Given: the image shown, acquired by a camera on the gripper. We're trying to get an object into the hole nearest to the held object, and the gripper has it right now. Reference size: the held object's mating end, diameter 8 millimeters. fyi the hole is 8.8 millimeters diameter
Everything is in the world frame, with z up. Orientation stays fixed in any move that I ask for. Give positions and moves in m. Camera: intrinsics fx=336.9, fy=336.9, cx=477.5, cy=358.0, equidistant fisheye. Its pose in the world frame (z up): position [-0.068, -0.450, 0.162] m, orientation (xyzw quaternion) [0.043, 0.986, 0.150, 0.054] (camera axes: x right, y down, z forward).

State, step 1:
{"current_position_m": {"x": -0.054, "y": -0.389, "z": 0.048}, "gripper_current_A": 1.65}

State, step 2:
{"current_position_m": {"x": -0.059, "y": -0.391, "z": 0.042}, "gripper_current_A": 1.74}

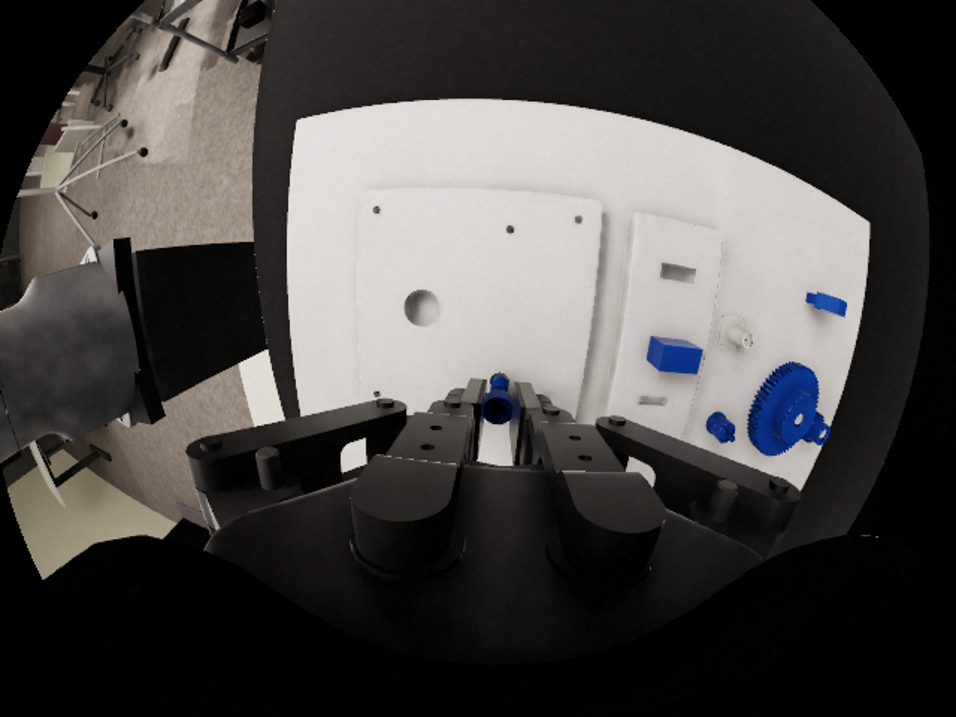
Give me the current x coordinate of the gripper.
-0.059

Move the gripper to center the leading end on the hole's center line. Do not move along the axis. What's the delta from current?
{"x": 0.000, "y": 0.000, "z": 0.000}
